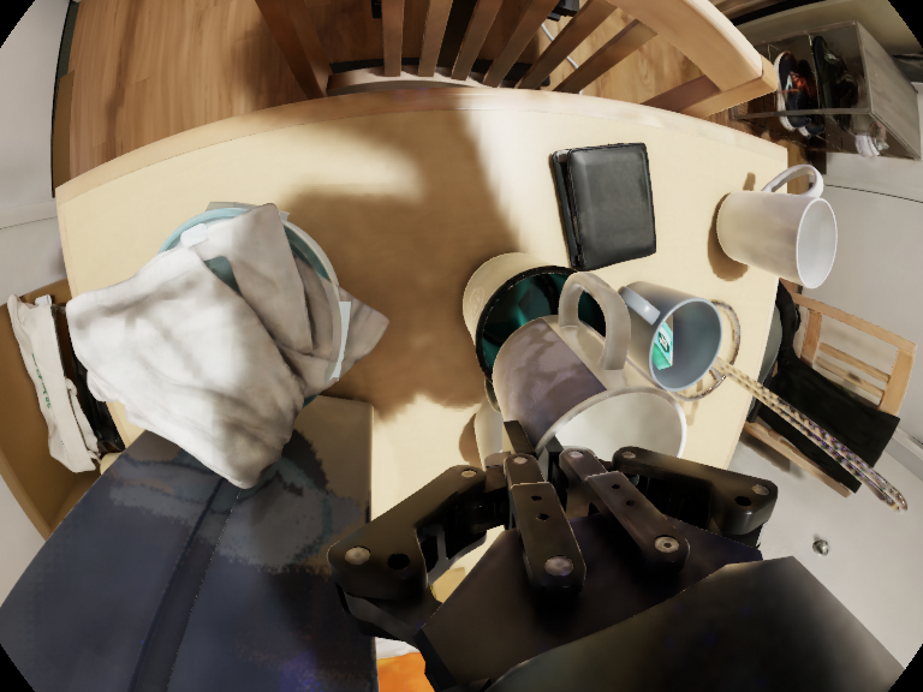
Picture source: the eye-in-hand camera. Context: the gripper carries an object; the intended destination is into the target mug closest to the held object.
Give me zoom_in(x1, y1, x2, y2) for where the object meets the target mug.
zoom_in(290, 210, 620, 540)
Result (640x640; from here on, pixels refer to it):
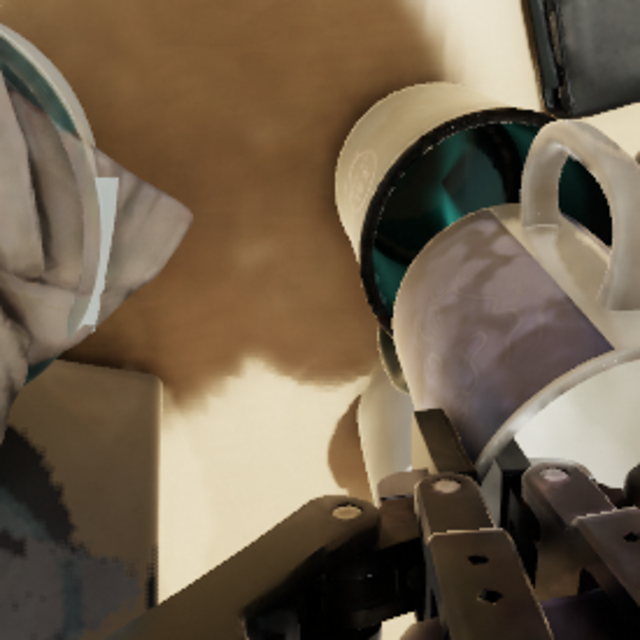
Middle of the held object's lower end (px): (505, 312)
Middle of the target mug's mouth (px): (500, 249)
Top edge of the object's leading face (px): (516, 202)
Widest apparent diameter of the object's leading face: 229 px
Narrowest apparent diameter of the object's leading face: 194 px
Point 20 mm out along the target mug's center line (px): (520, 270)
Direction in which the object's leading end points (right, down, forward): [-0.09, -0.38, 0.92]
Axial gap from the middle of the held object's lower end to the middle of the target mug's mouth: 33.7 mm
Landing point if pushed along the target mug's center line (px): (473, 273)
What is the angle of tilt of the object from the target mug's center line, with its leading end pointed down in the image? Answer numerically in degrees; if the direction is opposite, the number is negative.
-1
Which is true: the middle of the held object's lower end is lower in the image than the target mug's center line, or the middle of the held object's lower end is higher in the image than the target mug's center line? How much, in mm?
Lower, 8.5 mm
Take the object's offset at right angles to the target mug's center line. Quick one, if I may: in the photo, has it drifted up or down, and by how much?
Down, 8.5 mm
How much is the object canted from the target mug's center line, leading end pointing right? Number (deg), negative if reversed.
3
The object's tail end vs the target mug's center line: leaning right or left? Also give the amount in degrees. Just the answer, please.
Left, 3°
